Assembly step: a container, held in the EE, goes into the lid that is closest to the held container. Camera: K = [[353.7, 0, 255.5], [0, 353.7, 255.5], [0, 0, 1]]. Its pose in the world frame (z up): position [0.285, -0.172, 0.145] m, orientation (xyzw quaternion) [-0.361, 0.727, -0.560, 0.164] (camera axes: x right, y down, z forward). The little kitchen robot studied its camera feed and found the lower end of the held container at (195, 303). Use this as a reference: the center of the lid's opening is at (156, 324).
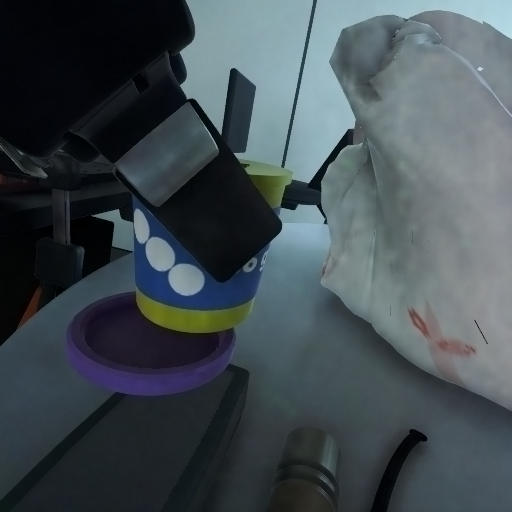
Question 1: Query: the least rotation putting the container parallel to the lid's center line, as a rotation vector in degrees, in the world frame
[2, -1, 0]
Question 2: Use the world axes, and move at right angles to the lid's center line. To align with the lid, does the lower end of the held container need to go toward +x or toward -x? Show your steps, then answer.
Move to the right ≈ -11.8 mm, along [-0.57, -0.82, 0.00]
Move further from the camera ≈ -5.8 mm, along [0.82, -0.57, 0.00]
x: -11.8 × -0.57 + -5.8 × 0.82 = 2.0 mm
=> +x
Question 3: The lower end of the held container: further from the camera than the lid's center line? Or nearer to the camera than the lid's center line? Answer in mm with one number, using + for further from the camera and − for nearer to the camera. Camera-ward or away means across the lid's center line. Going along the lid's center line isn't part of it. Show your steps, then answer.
Lower end at (195, 303), lid at (156, 324)
Gap along the axis ≈ 5.7 mm
Pushed straight in, it lands at (193, 318)
Its miss has a component of 9.1 px further from the camera
Scale that way ≈ 1.57 px/mm
Offset = 9.1 / 1.57 = 5.8 mm
=> +5.8
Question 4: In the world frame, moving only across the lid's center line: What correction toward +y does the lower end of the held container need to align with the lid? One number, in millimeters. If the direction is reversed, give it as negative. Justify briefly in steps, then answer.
Move to the right ≈ -11.8 mm, along [-0.57, -0.82, 0.00]
Move further from the camera ≈ -5.8 mm, along [0.82, -0.57, 0.00]
y: -11.8 × -0.82 + -5.8 × -0.57 = 13.0 mm
=> +13.0
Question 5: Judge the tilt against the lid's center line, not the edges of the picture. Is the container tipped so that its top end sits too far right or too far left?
left
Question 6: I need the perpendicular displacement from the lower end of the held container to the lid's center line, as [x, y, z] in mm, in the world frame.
[2.1, 13.0, 0.0]
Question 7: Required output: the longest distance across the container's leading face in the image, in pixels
115 px
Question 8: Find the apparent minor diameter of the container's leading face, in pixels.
54 px
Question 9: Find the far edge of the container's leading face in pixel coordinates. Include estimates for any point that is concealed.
(195, 279)
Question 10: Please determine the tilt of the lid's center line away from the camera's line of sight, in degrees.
59°
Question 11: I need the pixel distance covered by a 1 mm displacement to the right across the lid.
3.2
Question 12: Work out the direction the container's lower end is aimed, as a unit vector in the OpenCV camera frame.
[-0.13, 0.93, 0.33]
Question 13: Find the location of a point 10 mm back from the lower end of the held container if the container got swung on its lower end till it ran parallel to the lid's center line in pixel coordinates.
(198, 276)
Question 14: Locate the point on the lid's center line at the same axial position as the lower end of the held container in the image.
(157, 309)
